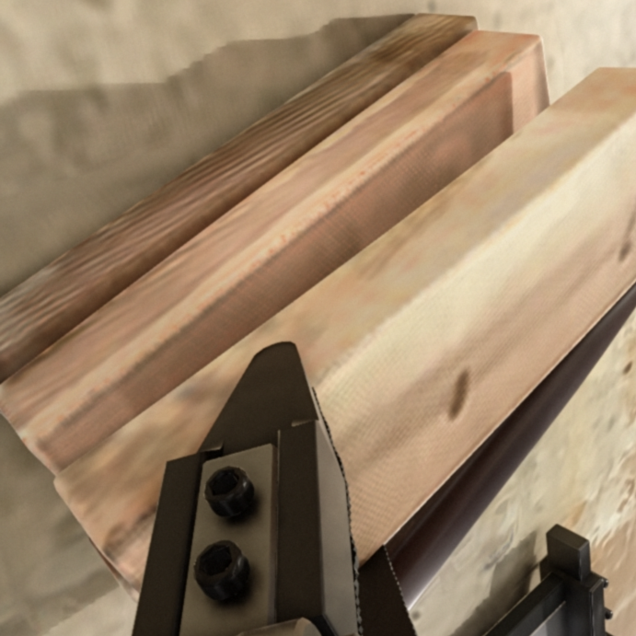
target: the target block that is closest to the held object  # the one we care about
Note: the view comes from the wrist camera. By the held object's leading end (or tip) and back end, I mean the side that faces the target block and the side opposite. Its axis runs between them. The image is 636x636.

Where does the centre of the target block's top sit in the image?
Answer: x=365, y=276
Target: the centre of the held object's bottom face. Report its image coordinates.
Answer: x=414, y=303
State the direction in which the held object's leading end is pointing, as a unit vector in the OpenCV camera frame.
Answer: [-0.65, -0.26, 0.71]
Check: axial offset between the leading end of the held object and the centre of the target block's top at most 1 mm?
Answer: No
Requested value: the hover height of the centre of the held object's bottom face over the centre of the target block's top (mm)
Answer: 15 mm
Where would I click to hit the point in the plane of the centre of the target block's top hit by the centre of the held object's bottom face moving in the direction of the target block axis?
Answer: x=368, y=282
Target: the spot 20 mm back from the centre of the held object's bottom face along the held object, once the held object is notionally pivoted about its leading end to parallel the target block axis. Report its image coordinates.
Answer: x=483, y=335
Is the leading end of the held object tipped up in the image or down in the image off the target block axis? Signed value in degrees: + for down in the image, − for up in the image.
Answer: 3
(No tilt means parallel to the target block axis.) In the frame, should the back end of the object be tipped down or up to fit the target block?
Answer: down
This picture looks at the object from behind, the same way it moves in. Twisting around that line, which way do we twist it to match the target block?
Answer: Counterclockwise.
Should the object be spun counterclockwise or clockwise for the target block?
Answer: Counterclockwise
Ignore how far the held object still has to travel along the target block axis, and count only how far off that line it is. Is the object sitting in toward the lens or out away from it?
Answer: out
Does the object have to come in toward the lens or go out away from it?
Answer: in
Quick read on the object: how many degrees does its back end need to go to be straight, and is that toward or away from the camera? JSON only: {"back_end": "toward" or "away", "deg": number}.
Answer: {"back_end": "away", "deg": 3}
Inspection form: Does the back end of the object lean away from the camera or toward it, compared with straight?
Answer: The back end leans 3° toward the camera.
